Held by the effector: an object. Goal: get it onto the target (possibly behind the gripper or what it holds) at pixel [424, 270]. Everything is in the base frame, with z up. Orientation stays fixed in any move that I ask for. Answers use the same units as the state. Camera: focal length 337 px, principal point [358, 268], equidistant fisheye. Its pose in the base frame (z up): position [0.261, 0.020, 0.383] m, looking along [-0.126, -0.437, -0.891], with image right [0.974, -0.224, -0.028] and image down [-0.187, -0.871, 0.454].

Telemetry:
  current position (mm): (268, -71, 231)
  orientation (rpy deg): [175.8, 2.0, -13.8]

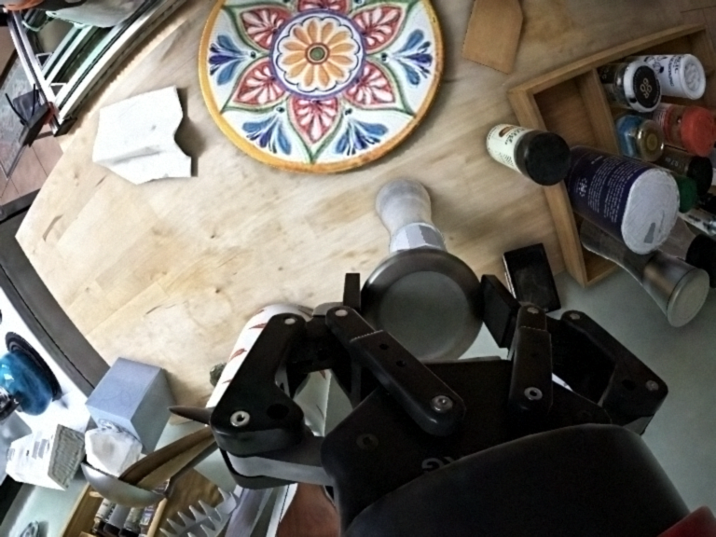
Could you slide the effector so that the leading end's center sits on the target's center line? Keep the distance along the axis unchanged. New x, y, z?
(282, -75, 231)
